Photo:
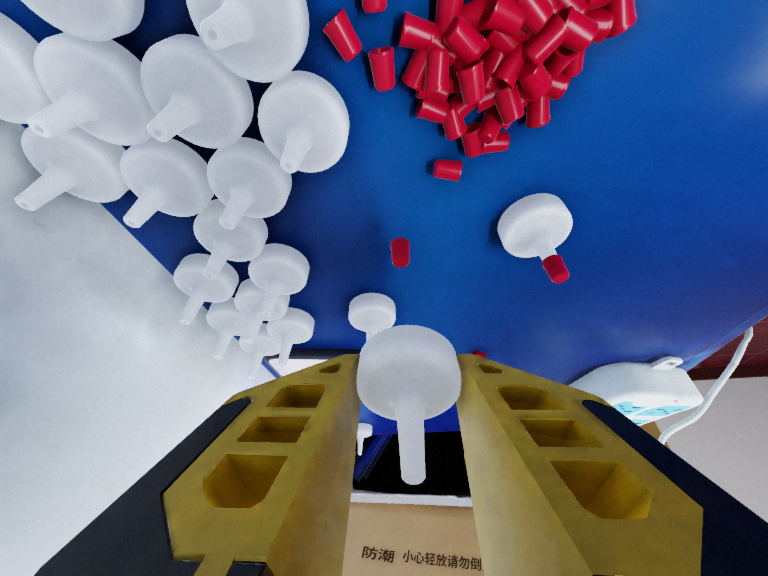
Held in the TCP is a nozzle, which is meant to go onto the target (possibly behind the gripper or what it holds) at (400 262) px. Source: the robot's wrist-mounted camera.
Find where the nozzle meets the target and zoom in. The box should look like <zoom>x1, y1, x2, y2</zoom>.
<zoom>220, 200, 510, 490</zoom>
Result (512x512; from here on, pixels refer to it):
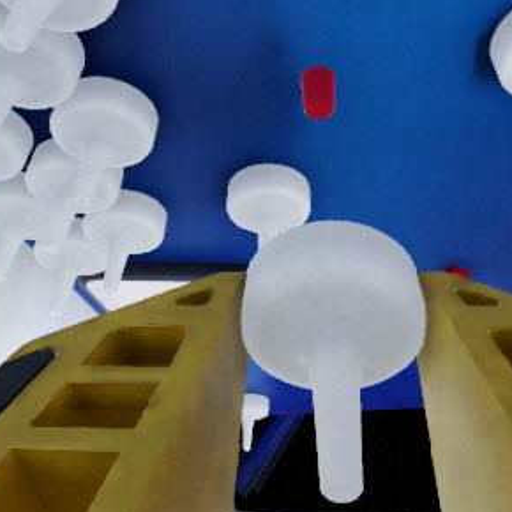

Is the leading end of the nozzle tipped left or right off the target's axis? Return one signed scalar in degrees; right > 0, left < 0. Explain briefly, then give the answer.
Leading end at (330, 287)
30 mm back along its center line: (339, 447)
If it were straight, that would be at (341, 472)
The difference has a component of 1.0 px left
At about 6.97 px/mm, that's 1.0 / 6.97 = 0.1 mm
Its back end leans asin(0.1 / 30) = 0° that way
So: 0

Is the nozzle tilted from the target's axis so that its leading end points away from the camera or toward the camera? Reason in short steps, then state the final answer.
If it were straight, the nozzle would be seen about 64° from end-on
It's seen about 45° from end-on
Its back end leans 64 - 45 = 19° toward the camera, so its leading end points away from the camera
So: Away

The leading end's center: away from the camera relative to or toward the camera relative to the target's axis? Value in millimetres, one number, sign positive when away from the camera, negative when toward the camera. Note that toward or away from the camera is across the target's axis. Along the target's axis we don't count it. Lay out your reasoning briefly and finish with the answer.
Leading end at (330, 287), target at (319, 110)
Gap along the axis ≈ 39.1 mm
Pushed straight on, it lands at (321, 134)
Its miss has a component of 24.0 px away from the camera
Scale that way ≈ 3.02 px/mm
Offset = 24.0 / 3.02 = 7.9 mm
So: +7.9
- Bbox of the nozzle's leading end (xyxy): [245, 219, 417, 345]
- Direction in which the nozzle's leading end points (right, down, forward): [0.03, -0.51, 0.86]
